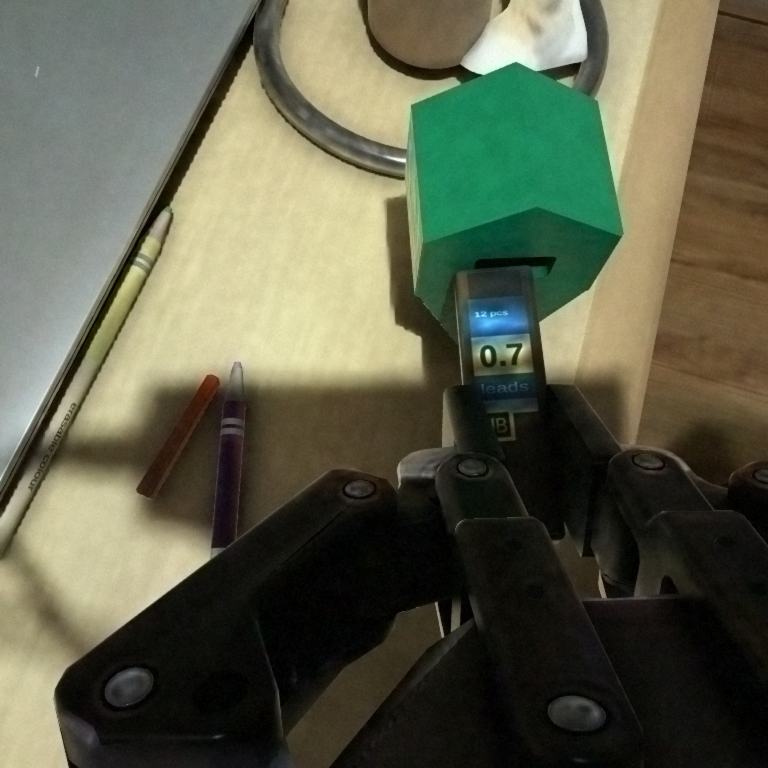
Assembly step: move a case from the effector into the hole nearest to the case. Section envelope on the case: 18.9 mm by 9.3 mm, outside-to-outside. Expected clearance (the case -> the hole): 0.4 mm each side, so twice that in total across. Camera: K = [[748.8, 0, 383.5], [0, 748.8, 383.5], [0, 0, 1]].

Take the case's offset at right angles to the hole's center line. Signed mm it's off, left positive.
5.2 mm
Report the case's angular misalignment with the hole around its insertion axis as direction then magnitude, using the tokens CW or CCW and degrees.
CCW 7
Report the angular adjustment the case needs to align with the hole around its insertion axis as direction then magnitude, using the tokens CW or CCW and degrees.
CW 7
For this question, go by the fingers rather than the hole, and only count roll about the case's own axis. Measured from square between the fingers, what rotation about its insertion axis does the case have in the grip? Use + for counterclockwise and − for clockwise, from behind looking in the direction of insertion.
6°
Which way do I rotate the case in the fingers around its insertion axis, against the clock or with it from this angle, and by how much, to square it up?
With the clock, 6°
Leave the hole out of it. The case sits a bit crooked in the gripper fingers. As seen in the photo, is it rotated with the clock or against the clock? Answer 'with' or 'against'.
against
